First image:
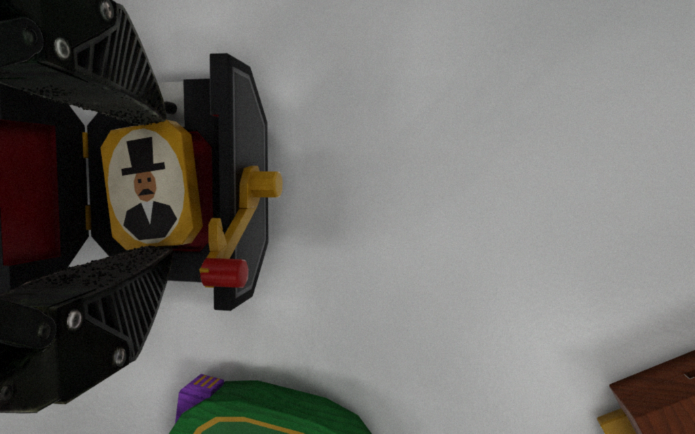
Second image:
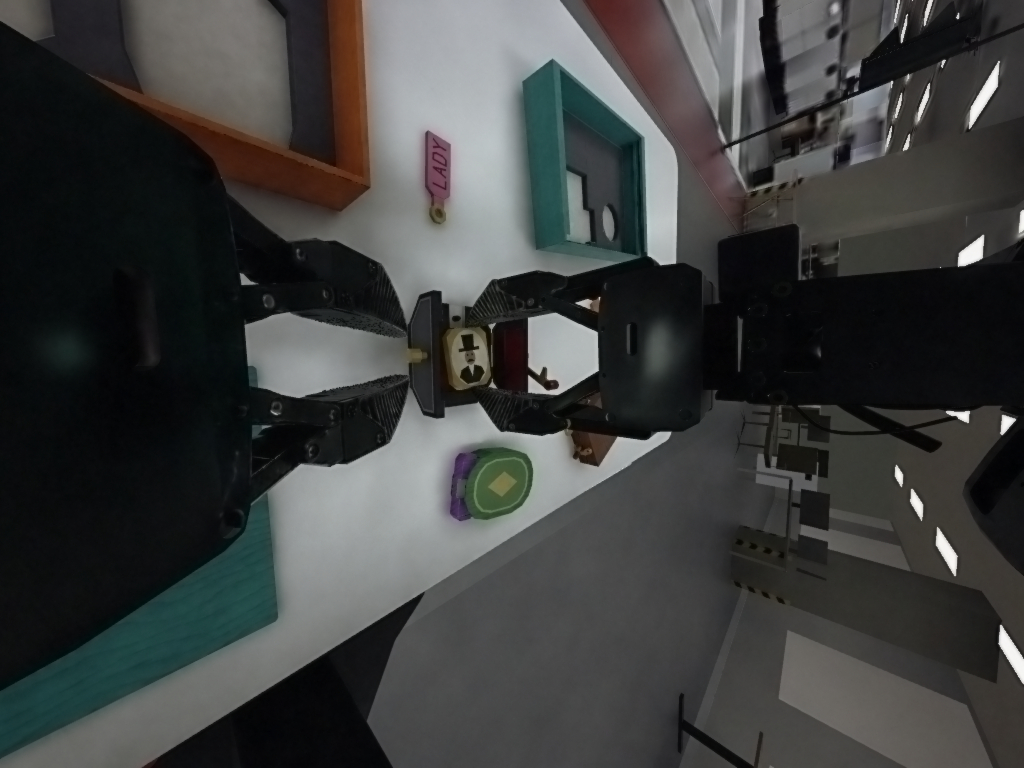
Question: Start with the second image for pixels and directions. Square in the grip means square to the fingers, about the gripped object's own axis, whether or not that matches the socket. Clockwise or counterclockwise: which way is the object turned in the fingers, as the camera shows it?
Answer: counterclockwise

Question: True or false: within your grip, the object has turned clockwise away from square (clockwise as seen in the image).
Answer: False

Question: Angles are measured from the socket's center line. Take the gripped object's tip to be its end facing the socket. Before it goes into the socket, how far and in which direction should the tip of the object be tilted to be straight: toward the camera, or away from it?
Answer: 4° toward the camera

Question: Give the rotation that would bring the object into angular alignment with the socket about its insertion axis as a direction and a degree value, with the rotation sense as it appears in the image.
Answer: clockwise 8 deg

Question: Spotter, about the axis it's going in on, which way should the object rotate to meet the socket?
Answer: Clockwise

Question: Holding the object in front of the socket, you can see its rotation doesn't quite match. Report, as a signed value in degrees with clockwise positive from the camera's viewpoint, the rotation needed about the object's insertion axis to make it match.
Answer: +8 degrees

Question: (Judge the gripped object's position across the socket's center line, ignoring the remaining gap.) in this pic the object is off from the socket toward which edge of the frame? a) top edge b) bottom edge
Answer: a

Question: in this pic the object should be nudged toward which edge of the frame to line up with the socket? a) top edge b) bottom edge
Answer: b
